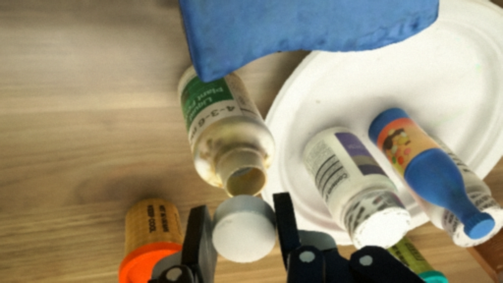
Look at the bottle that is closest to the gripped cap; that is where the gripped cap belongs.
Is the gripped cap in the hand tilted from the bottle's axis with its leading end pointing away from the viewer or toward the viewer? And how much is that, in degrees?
Away, 13°
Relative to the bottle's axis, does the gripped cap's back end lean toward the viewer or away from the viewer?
Toward
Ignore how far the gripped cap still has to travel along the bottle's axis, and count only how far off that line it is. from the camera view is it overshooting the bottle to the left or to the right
to the left
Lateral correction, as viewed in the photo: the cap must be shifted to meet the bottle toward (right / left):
Right
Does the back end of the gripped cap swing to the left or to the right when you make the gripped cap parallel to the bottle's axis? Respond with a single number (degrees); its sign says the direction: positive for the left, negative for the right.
-11
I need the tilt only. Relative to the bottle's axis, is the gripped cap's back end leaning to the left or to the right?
Left
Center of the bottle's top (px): (246, 182)
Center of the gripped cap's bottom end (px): (244, 221)
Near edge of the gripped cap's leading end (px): (235, 195)
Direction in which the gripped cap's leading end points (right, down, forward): [-0.02, -0.45, 0.90]
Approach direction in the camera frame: [-0.26, -0.57, 0.78]
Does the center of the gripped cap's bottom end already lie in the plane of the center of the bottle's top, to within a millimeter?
No
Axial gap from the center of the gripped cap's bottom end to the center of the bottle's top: 21.9 mm
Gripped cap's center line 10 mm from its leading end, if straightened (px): (250, 238)
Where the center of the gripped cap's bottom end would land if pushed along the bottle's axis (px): (232, 187)
